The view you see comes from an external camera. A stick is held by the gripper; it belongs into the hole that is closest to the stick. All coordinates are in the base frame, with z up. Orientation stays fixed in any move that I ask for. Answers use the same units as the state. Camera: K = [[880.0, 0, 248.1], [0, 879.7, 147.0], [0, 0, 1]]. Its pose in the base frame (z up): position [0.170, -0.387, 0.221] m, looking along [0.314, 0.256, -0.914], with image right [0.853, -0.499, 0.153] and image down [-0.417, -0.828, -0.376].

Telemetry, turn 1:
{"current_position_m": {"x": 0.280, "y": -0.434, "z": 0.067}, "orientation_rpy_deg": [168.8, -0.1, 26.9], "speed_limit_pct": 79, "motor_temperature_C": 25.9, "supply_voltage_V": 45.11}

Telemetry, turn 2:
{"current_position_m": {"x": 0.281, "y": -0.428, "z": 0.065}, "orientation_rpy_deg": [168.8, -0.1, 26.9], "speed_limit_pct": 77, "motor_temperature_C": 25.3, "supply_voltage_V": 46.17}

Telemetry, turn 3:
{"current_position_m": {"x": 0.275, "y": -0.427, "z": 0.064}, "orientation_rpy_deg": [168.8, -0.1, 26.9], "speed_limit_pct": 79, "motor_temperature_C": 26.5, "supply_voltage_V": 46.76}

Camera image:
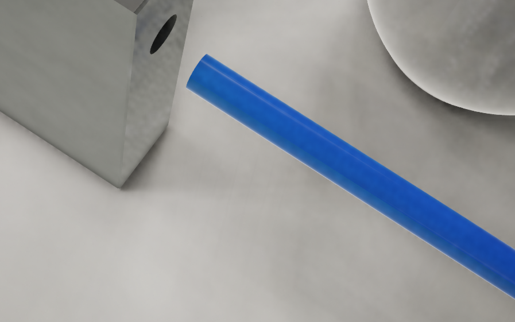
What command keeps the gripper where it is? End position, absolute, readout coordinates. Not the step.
{"x": 0.275, "y": -0.427, "z": 0.064}
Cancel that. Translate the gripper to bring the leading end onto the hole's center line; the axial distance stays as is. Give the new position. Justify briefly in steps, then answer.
Now at {"x": 0.275, "y": -0.427, "z": 0.064}
Move by {"x": 0.003, "y": 0.002, "z": -0.002}
x: 0.275 + 0.003 = 0.278
y: -0.427 + 0.002 = -0.425
z: 0.064 - 0.002 = 0.062
Answer: {"x": 0.278, "y": -0.425, "z": 0.062}
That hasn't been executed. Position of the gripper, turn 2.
{"x": 0.281, "y": -0.428, "z": 0.065}
